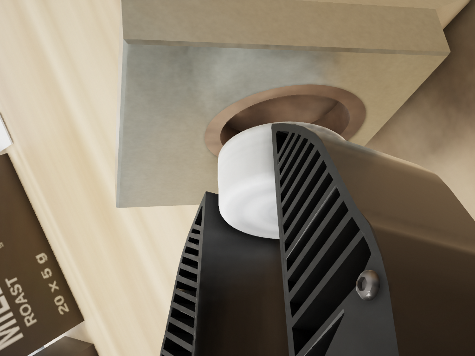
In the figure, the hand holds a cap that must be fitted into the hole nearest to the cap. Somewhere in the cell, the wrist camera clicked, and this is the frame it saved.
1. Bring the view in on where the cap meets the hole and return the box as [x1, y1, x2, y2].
[140, 0, 390, 250]
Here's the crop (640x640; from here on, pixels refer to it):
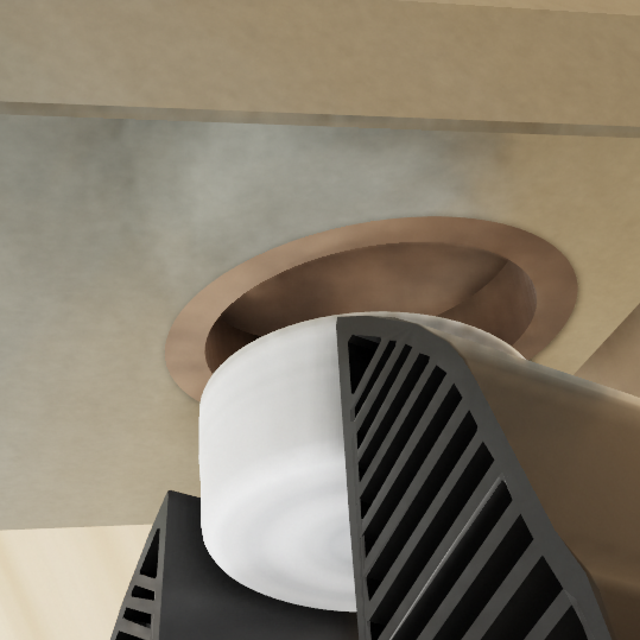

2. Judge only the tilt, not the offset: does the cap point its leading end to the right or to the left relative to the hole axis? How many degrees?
7° right

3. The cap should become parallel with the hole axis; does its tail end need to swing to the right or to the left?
right

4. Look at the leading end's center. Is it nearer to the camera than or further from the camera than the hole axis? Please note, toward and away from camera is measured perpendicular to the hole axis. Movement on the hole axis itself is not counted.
nearer

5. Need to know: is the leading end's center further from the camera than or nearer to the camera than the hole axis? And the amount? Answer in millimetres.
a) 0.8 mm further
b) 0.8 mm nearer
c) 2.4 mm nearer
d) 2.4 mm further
c

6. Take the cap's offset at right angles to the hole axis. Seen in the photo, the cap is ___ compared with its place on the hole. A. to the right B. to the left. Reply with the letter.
B

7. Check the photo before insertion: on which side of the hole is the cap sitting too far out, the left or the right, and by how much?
The left, 1.4 mm

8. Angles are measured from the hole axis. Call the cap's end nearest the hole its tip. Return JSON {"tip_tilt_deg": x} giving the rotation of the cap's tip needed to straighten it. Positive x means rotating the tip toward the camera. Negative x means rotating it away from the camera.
{"tip_tilt_deg": 9}

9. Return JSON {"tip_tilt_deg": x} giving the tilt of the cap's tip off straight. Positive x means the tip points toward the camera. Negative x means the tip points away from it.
{"tip_tilt_deg": -9}
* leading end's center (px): (369, 413)
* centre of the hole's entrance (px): (370, 334)
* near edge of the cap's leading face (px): (353, 310)
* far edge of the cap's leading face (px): (383, 496)
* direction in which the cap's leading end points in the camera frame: [0.01, -0.86, 0.52]

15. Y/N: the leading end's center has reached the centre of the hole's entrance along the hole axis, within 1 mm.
no
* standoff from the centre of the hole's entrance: 9.2 mm
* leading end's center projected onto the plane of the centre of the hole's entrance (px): (353, 325)
